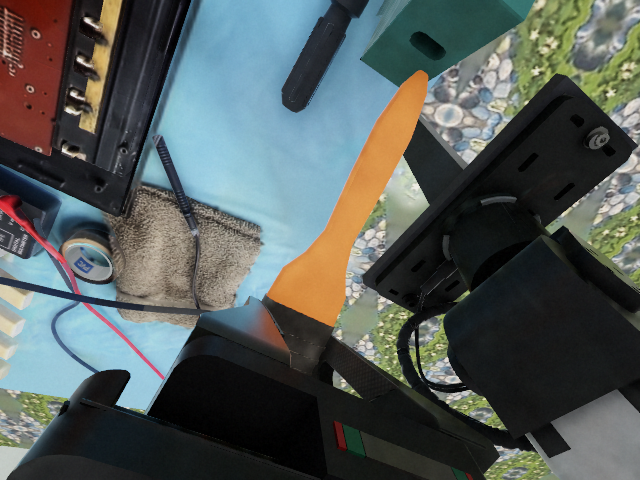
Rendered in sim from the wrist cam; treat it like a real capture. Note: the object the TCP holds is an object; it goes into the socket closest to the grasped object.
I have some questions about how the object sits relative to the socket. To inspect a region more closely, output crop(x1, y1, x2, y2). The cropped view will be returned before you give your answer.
crop(310, 0, 560, 250)
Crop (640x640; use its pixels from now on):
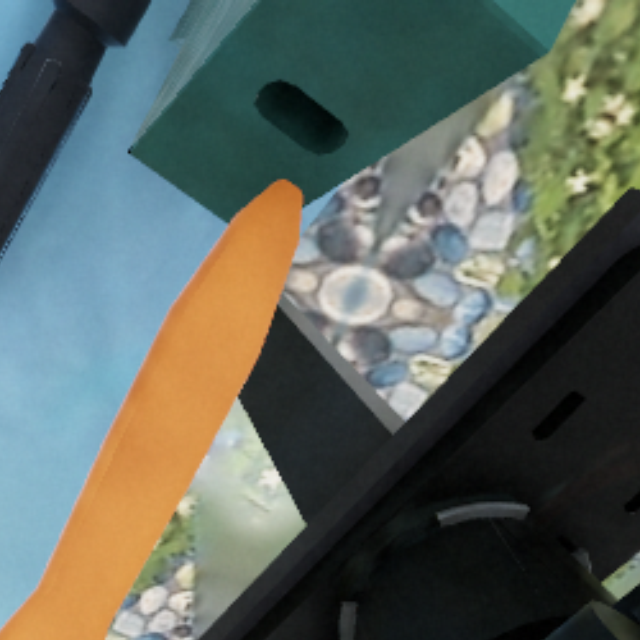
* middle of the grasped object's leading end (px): [286, 191]
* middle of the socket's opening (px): [300, 119]
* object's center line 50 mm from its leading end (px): [154, 449]
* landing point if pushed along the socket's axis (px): [306, 153]
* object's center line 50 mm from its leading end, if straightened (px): [153, 451]

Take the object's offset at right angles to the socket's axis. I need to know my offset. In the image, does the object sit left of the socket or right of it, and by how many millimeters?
Right of it, 3.5 mm

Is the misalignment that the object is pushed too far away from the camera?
Yes

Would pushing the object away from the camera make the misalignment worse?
Yes

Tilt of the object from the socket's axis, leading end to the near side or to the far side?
far side
